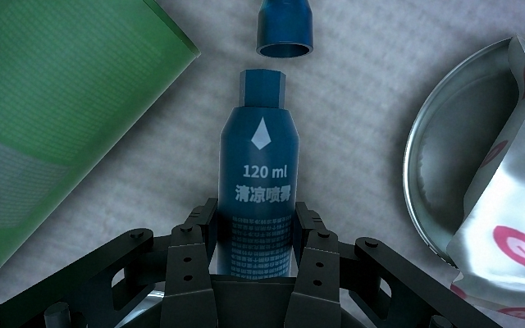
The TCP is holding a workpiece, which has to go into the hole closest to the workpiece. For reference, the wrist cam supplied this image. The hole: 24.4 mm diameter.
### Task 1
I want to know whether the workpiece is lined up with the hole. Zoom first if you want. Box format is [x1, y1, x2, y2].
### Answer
[130, 0, 400, 270]
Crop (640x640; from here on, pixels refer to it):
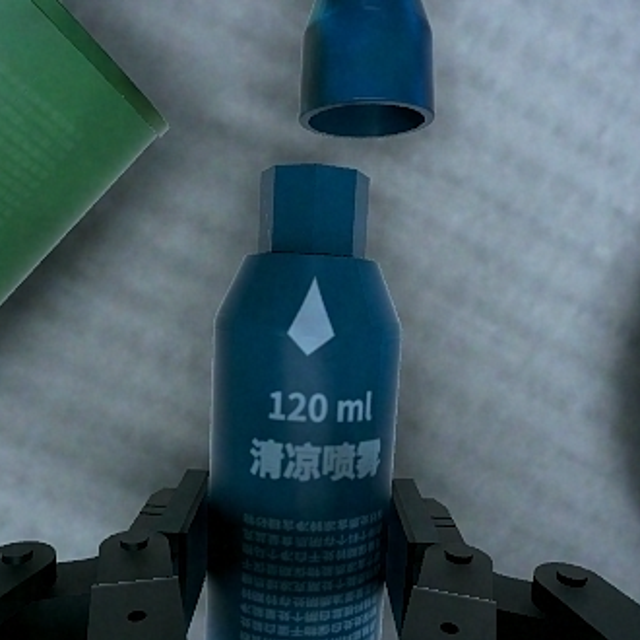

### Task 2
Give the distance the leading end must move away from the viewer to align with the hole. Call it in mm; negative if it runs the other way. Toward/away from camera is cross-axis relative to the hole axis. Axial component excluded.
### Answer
0.5

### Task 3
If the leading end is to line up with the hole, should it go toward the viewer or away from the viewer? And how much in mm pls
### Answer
away, 0.5 mm
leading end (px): (315, 175)
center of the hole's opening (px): (366, 121)
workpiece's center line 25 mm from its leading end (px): (309, 291)
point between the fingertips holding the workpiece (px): (298, 518)
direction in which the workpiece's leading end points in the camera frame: [0.05, -0.99, -0.14]
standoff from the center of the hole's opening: 11.0 mm
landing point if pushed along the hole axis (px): (315, 122)
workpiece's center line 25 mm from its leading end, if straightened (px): (315, 291)
